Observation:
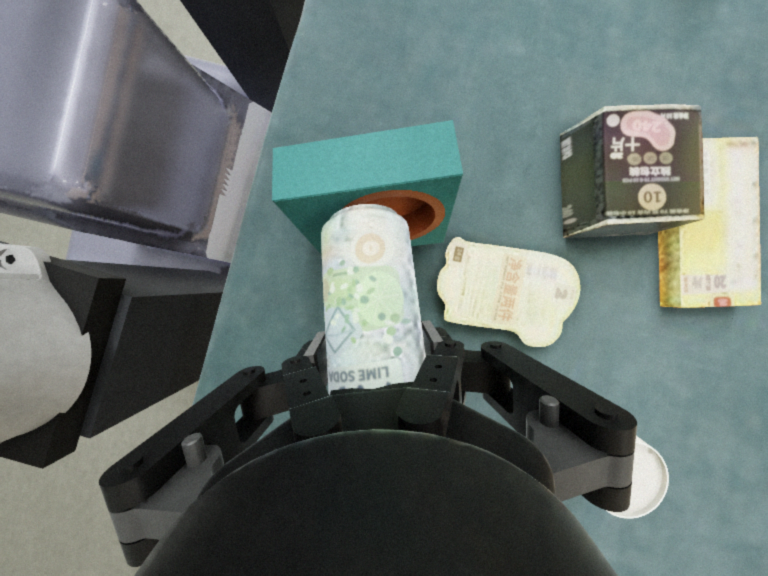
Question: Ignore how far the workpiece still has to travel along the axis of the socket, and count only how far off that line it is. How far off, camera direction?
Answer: 11 mm too close to the camera.

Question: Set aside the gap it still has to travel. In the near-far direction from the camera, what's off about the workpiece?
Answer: It's too near the camera.

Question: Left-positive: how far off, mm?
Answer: 17 mm

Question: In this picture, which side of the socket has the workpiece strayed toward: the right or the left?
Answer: It has strayed toward the left.

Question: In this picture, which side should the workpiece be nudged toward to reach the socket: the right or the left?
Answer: It should be nudged toward the right.
